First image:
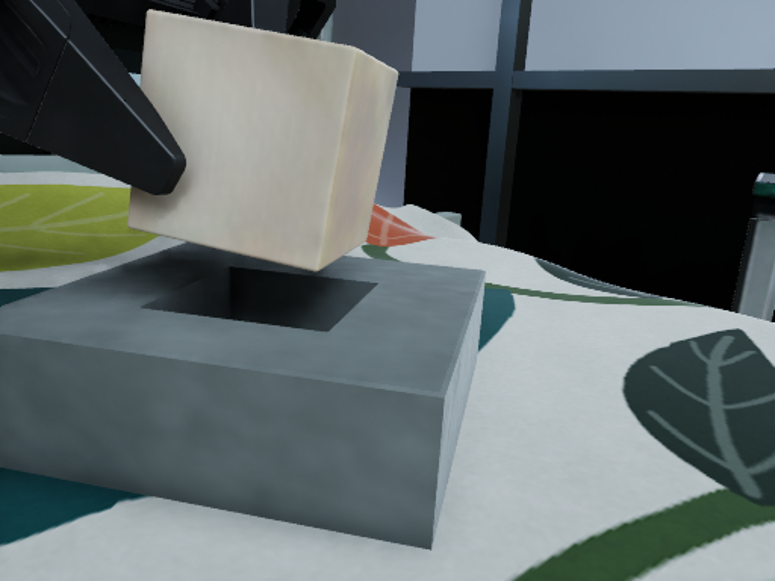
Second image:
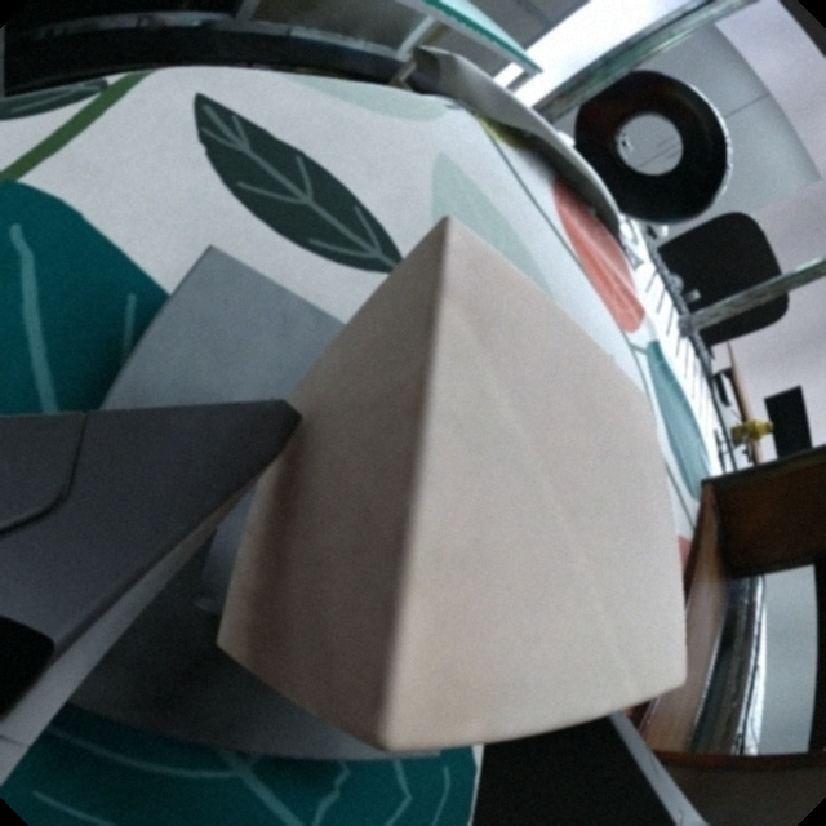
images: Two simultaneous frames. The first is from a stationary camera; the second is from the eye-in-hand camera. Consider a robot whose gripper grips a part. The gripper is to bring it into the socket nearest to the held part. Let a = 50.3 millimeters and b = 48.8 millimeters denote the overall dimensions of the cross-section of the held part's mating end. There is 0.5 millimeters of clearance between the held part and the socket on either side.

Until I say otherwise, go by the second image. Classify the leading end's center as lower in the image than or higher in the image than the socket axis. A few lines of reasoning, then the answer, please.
Leading end at [365, 551], socket at [327, 536]
Gap along the axis ≈ 16.7 mm
Pushed straight in, it lands at [331, 549]
Its miss has a component of 13.0 px toward the bottom of the picture
Scale that way ≈ 4.2 px/mm
Offset = 13.0 / 4.2 = 3.1 mm
Answer: lower
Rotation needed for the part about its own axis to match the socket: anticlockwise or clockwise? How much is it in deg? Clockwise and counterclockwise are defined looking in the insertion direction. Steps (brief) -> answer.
Across its leading end, its midline runs from [346, 674] to [384, 443]
Matched to the socket, that would run from [343, 674] to [387, 444]
So it's rolled about 1° anticlockwise
Answer: 1 degree clockwise
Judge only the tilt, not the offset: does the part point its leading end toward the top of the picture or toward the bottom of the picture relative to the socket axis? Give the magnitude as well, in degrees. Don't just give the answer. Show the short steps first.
Leading end at [365, 551]
50 mm back along its center line: [601, 481]
If it were straight, that would be at [609, 541]
The difference has a component of 61.3 px toward the top of the picture
At about 9.4 px/mm, that's 61.3 / 9.4 = 6.5 mm
Its tail end leans asin(6.5 / 50) = 7° that way, so its leading end points toward the bottom of the picture
Answer: 7 degrees down
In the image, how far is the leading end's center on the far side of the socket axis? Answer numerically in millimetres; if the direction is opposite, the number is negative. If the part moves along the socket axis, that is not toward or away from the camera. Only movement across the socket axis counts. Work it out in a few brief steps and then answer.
The second image: leading end at [365, 551], socket at [327, 536]
The first image: leading end at [259, 236], socket at [270, 294]
Let g be the gap along the axis, d the offset away from the second image's camera, and s the offset downward in the second image
s ≈ 3.1 mm
In the second image it looks 7.4 mm out along the axis: 0.4 g + 0.91 d - 0.04 s = 7.4
In the first image it looks 15.9 mm out along the axis: 0.96 g - 0.28 d + 0.03 s = 15.9
Solving: g = 16.7 mm, d = 0.9 mm
Answer: 0.9
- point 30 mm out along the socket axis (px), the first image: [271, 187]
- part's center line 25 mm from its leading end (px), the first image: [272, 144]
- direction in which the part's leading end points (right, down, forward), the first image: [-0.19, 0.95, 0.26]
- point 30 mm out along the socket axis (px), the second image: [400, 534]
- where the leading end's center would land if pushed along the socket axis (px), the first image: [259, 294]
